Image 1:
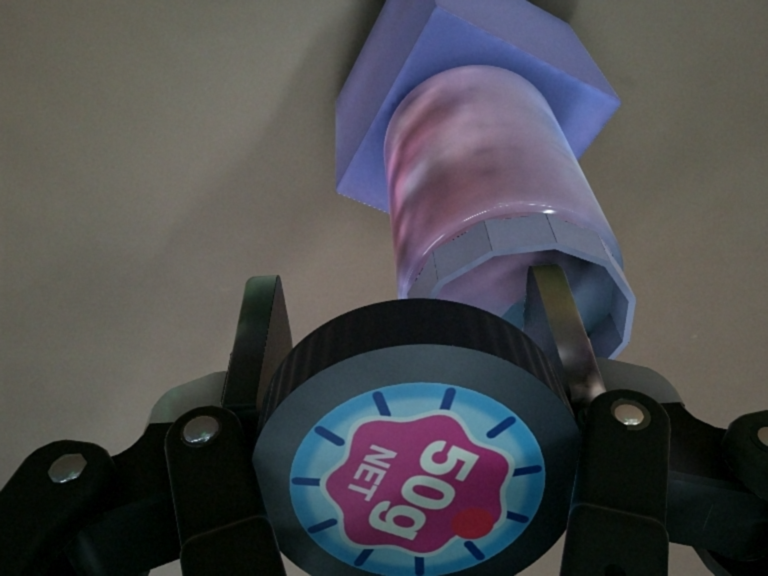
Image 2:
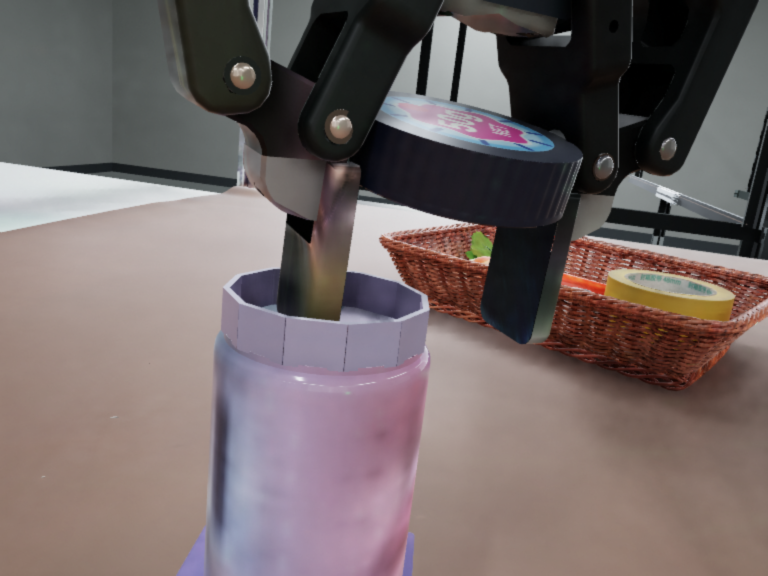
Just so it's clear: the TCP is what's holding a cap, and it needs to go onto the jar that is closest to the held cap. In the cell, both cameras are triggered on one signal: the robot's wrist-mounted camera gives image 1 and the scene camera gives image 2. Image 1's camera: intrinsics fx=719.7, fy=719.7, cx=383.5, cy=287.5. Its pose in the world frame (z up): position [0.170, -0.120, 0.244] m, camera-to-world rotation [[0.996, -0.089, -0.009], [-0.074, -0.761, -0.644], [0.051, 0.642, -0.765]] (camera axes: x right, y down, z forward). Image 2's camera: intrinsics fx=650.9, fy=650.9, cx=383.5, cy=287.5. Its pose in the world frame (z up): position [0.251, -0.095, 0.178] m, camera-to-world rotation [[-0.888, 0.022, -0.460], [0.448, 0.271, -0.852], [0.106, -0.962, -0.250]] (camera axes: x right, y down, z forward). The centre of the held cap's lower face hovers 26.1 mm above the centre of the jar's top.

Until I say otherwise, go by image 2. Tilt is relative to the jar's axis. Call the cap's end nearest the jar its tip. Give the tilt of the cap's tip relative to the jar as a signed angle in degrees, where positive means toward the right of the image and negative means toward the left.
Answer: -7°
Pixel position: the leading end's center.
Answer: x=447, y=182
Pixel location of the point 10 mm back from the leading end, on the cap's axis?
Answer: x=459, y=138
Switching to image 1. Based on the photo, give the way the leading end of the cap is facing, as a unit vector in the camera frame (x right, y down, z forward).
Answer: [-0.02, -0.46, 0.89]
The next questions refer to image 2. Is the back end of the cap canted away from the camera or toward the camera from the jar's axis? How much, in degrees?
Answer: toward, 11 degrees
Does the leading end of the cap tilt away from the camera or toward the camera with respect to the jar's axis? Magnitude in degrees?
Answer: away, 11 degrees
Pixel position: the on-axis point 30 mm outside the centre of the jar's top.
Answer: x=341, y=154
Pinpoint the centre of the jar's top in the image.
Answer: x=329, y=291
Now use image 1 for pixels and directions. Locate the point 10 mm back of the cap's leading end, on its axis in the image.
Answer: x=417, y=471
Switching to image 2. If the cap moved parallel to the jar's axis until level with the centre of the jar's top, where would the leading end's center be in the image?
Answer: x=433, y=294
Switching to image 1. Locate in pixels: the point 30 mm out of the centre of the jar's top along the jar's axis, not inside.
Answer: x=556, y=456
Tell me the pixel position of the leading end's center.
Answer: x=413, y=431
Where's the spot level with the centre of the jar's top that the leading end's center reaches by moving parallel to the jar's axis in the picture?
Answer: x=402, y=326
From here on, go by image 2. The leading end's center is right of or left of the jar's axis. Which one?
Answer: right
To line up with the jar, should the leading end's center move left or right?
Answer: left
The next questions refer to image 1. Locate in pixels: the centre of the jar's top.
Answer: x=521, y=334
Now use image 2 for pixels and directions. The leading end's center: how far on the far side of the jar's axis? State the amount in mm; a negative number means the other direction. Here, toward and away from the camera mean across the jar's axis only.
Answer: 6.8
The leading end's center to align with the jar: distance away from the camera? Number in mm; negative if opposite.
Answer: -6.8
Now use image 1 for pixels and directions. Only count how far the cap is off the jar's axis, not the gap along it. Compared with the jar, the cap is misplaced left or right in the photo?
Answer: Left
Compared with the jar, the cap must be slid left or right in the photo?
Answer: Right
